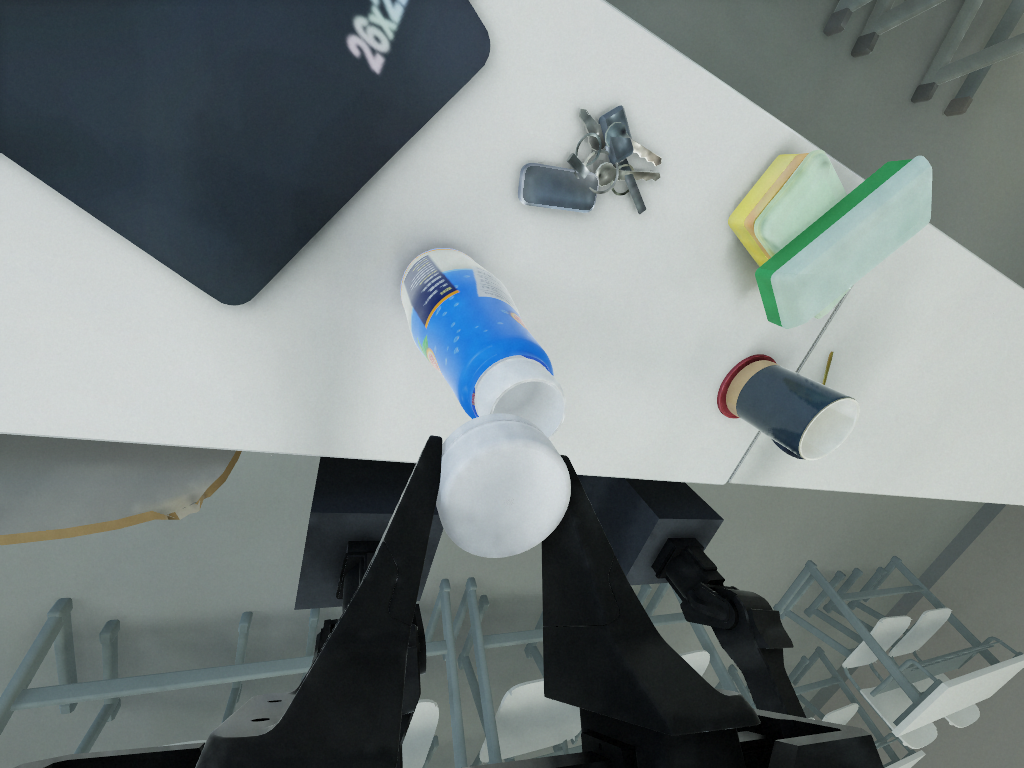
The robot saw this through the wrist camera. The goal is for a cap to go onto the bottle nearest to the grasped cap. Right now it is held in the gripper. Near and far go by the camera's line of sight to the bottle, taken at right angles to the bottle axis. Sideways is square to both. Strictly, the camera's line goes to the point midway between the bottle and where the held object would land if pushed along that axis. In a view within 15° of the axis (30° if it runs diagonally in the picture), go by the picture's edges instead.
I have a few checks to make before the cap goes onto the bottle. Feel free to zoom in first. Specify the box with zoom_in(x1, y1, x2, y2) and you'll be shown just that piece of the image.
zoom_in(360, 260, 630, 530)
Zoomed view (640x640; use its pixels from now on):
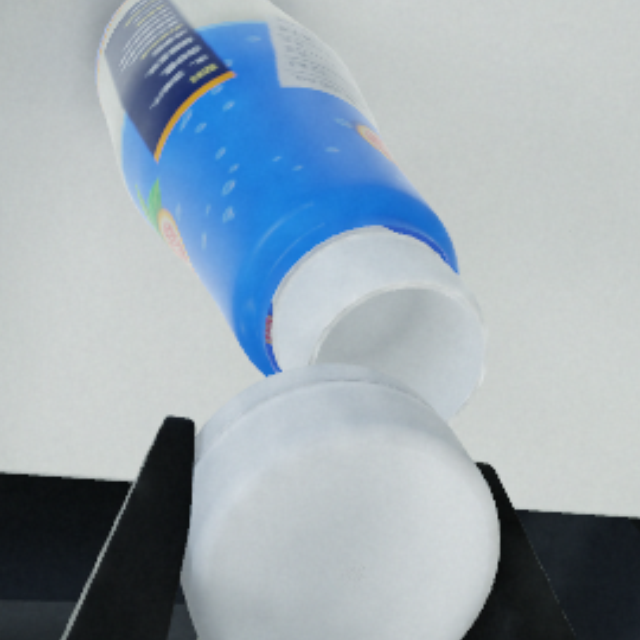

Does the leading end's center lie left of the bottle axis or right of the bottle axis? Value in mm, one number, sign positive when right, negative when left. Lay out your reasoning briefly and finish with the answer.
Leading end at (316,495), bottle at (398,368)
Gap along the axis ≈ 19.9 mm
Pushed straight on, it lands at (283,417)
Its miss has a component of 124.5 px left
Scale that way ≈ 6.22 px/mm
Offset = 124.5 / 6.22 = 20.0 mm
Final answer: -20.0

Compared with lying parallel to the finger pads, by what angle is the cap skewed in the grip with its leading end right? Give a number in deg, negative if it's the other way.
-1

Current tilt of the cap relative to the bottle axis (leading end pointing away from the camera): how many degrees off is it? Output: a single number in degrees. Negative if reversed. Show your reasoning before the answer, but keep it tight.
Leading end at (316,495)
20 mm back along its center line: (353,575)
If it were straight, that would be at (360,596)
The difference has a component of 19.5 px towards the camera
At about 5.75 px/mm, that's 19.5 / 5.75 = 3.4 mm
Its back end leans asin(3.4 / 20) = 10° that way, so its leading end points away from the camera
Final answer: 10

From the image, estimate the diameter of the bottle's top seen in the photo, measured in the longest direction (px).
200 px

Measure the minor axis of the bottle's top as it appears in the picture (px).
158 px

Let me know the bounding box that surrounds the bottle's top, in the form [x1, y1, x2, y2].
[302, 277, 489, 451]

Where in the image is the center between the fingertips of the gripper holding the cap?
(311,450)

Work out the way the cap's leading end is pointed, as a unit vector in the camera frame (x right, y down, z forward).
[-0.27, -0.29, 0.92]
